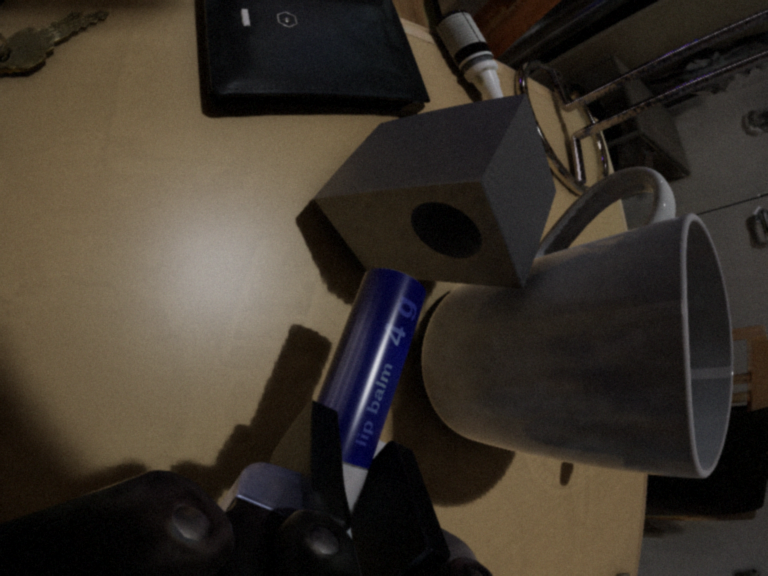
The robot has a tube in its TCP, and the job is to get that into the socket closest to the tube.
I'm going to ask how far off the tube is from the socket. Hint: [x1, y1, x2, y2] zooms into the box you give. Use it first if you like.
[200, 160, 540, 500]
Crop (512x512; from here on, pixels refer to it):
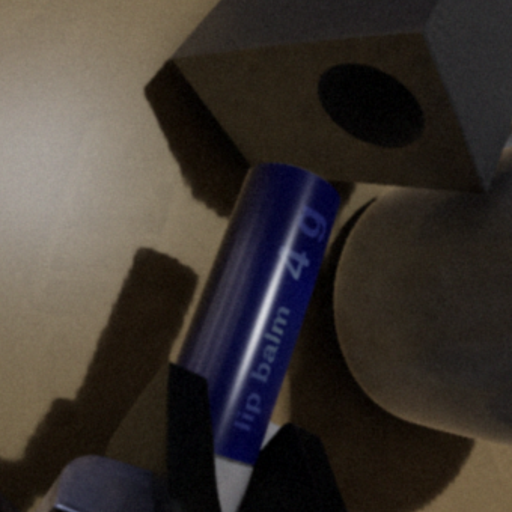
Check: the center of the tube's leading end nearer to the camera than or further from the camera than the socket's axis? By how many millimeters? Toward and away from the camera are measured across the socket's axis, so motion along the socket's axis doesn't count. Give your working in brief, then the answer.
Leading end at (294,187), socket at (369,107)
Gap along the axis ≈ 24.7 mm
Pushed straight in, it lands at (346,100)
Its miss has a component of 5.3 px further from the camera
Scale that way ≈ 2.81 px/mm
Offset = 5.3 / 2.81 = 1.9 mm
Answer: 1.9 mm further
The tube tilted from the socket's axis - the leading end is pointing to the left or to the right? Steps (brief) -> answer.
Leading end at (294,187)
30 mm back along its center line: (243,331)
If it were straight, that would be at (216,316)
The difference has a component of 31.3 px to the right
At about 5.64 px/mm, that's 31.3 / 5.64 = 5.5 mm
Its back end leans asin(5.5 / 30) = 11° that way, so its leading end points to the left
Answer: Left
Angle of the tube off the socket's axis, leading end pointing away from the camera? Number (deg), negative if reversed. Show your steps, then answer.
If it were straight, the tube would be seen about 63° from end-on
It's seen about 65° from end-on
Its back end leans 65 - 63 = 2° further from the camera, so its leading end points nearer to the camera
Answer: -2
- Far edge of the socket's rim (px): (352,135)
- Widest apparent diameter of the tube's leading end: 97 px
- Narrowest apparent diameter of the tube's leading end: 41 px
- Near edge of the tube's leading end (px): (305,167)
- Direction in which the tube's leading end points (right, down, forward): [0.31, -0.86, 0.41]
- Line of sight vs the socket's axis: 52 deg
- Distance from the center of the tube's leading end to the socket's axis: 5.5 mm
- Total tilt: 11 deg
